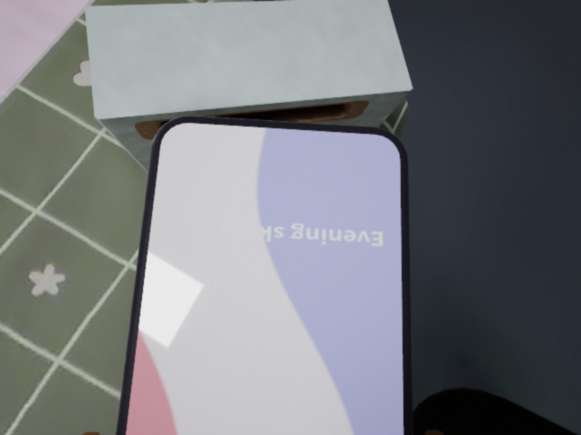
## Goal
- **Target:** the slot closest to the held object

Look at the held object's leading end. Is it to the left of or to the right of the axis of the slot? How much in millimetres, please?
right, 7.3 mm
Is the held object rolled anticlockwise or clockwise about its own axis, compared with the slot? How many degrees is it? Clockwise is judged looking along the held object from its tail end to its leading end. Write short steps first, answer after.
Across its leading end, its midline runs from (176, 119) to (387, 132)
Matched to the slot, that would run from (173, 113) to (382, 137)
So it's rolled about 6° anticlockwise
So: anticlockwise, 6 degrees
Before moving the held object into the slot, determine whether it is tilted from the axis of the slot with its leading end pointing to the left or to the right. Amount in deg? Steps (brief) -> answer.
Leading end at (283, 126)
50 mm back along its center line: (274, 303)
If it were straight, that would be at (319, 300)
The difference has a component of 44.5 px to the left
At about 3.8 px/mm, that's 44.5 / 3.8 = 11.7 mm
Its tail end leans asin(11.7 / 50) = 14° that way, so its leading end points to the right
So: right, 14 degrees
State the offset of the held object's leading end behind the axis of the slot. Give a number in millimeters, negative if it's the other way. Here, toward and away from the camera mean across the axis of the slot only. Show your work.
Leading end at (283, 126), slot at (259, 119)
Gap along the axis ≈ 16.1 mm
Pushed straight in, it lands at (273, 76)
Its miss has a component of 39.2 px toward the viewer
Scale that way ≈ 1.68 px/mm
Offset = 39.2 / 1.68 = 23.3 mm
So: -23.3
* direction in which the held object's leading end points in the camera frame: [0.04, -0.99, 0.15]
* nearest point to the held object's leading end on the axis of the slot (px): (267, 159)
